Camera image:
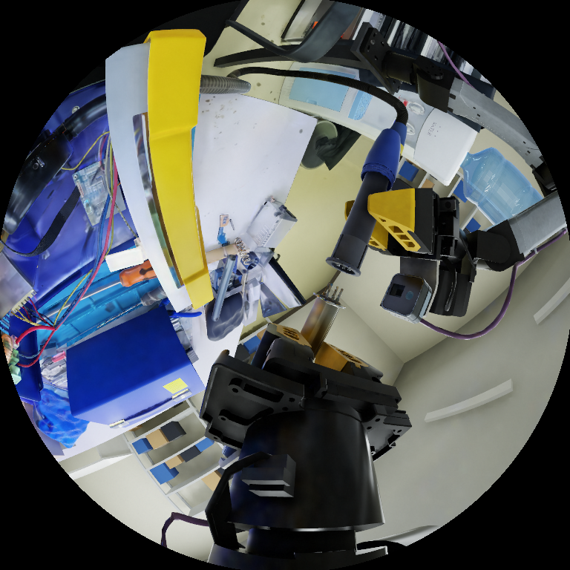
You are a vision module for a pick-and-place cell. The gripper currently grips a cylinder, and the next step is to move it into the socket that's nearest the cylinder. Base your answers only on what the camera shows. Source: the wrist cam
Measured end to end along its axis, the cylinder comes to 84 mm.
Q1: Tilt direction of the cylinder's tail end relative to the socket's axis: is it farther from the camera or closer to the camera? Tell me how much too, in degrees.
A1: 5° farther
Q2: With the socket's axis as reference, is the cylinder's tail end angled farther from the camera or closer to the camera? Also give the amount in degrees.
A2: 5° farther
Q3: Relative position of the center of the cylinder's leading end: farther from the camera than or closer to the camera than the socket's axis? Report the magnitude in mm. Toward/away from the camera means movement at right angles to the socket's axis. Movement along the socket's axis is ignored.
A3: Unclear from this view: somewhere between 0 mm and 17 mm farther. A closer look or another angle would help.
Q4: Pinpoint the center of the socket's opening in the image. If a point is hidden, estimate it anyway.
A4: [342, 268]
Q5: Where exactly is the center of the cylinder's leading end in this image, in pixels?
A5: [336, 285]
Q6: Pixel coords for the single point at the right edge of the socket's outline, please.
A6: [354, 274]
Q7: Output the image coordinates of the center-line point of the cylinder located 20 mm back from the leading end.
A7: [325, 308]
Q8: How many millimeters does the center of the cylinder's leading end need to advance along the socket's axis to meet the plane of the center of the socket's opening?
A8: 14 mm
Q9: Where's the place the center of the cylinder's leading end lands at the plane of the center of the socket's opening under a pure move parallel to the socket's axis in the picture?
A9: [343, 270]
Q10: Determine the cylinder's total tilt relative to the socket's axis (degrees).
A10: 5
